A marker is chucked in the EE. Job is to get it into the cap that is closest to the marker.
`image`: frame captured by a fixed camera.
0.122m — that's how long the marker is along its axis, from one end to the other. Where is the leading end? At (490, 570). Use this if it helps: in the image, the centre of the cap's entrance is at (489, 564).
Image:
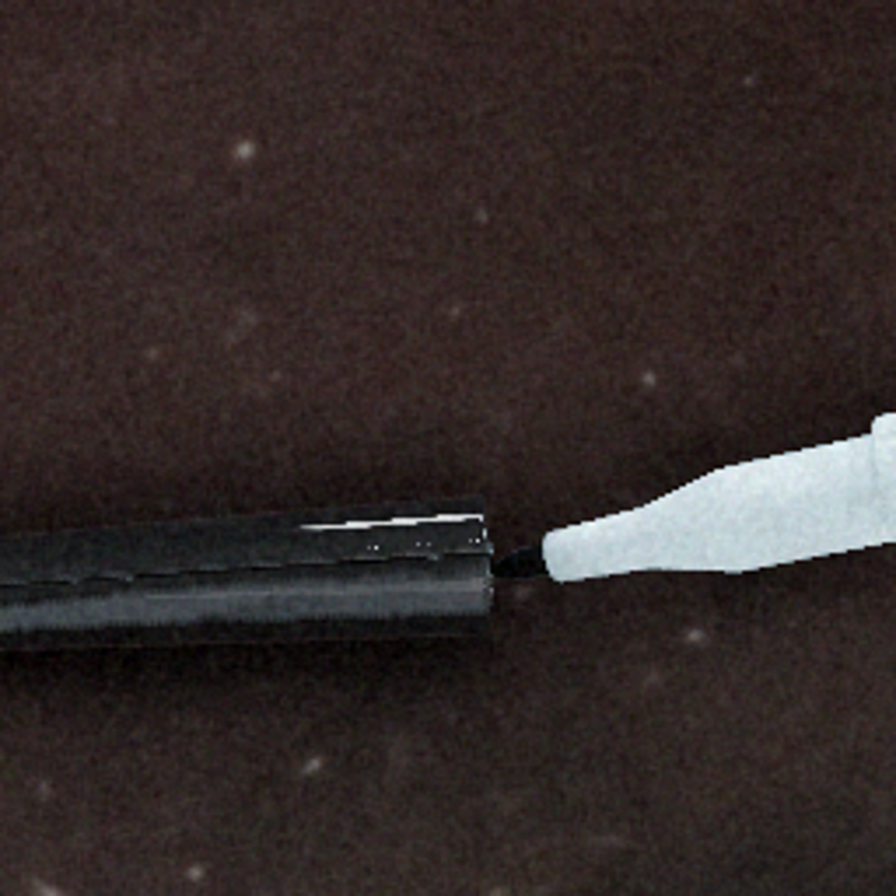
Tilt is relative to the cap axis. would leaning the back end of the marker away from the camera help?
yes

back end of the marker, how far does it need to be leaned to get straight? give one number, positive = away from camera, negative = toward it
+18°

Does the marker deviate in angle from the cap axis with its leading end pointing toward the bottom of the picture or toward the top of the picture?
down

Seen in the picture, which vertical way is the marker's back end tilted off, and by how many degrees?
Up, 8°
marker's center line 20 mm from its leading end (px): (726, 520)
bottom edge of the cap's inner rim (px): (492, 620)
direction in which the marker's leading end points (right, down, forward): [-0.92, 0.19, 0.33]
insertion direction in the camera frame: [-1.00, 0.06, 0.02]

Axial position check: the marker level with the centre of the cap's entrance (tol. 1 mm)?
yes
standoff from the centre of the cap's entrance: 0 mm
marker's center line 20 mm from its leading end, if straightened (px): (737, 556)
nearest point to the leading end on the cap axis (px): (490, 564)
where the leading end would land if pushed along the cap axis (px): (489, 570)
